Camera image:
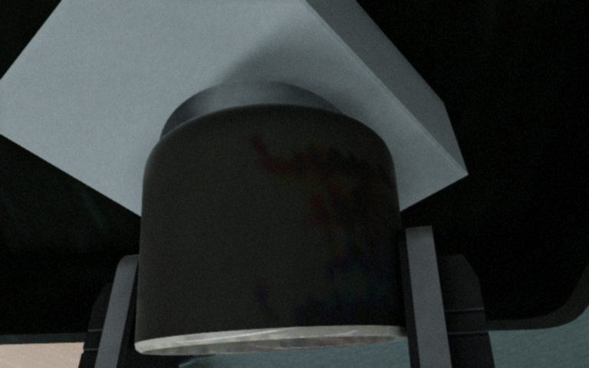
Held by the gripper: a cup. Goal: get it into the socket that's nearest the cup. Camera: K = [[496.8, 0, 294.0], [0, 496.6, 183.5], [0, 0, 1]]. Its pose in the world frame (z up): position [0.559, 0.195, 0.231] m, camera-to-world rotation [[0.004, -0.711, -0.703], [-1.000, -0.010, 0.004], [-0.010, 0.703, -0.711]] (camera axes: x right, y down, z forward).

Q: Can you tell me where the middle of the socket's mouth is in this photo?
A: (262, 166)
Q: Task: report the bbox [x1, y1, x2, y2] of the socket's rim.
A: [158, 79, 363, 232]
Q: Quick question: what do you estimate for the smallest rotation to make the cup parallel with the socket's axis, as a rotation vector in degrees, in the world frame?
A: [-4, 25, 0]
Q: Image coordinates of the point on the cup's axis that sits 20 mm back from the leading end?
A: (273, 233)
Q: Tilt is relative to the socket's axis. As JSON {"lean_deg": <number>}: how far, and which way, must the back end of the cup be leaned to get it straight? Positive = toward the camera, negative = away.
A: {"lean_deg": 24}
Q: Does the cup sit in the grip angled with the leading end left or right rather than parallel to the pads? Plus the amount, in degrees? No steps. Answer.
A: left, 1°
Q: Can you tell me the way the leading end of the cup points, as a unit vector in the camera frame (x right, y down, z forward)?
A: [-0.05, -0.94, 0.35]
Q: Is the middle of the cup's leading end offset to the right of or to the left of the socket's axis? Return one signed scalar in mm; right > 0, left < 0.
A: +2
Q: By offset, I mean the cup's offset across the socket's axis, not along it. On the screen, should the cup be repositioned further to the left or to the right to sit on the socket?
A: It should be repositioned further to the left.
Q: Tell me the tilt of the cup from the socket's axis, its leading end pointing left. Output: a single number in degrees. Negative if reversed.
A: +6
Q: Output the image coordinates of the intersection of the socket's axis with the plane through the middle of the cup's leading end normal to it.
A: (259, 203)
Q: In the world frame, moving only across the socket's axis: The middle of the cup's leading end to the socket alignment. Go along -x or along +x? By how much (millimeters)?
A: -x, 18 mm
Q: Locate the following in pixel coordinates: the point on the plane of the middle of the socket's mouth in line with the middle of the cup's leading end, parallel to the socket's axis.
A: (272, 116)
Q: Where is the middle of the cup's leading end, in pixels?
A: (270, 152)
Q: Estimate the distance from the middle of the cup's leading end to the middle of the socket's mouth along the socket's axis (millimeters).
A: 14 mm
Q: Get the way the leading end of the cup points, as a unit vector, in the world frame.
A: [0.42, 0.07, -0.91]
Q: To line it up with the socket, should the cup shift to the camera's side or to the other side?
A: the other side
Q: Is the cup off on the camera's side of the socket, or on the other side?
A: the camera's side
